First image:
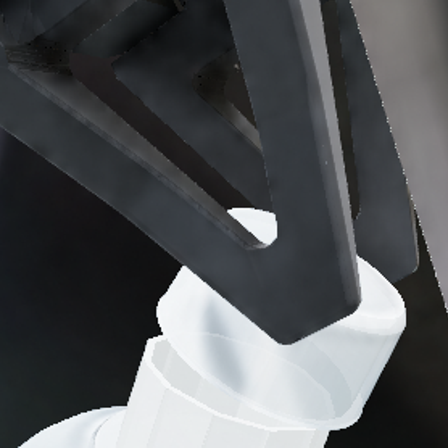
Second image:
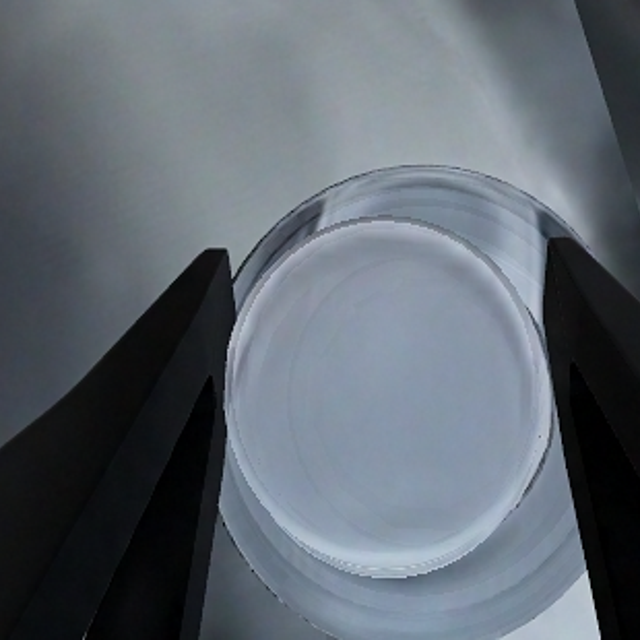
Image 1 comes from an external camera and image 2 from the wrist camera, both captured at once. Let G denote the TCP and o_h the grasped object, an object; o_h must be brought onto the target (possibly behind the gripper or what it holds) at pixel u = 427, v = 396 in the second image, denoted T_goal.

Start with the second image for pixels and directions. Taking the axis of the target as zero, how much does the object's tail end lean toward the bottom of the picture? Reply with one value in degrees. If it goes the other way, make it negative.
-10
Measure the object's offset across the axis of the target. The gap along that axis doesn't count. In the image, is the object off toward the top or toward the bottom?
Top
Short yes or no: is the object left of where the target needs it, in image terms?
Yes
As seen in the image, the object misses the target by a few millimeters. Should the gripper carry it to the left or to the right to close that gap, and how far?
To the right, 5.5 mm
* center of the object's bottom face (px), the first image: (262, 353)
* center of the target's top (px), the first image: (240, 376)
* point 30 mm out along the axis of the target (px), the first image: (293, 223)
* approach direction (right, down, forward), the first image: [-0.31, 0.93, 0.21]
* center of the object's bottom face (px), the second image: (390, 393)
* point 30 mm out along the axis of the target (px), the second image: (441, 409)
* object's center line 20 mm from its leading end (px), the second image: (392, 369)
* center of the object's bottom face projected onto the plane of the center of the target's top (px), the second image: (389, 392)
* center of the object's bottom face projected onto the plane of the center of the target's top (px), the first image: (255, 370)
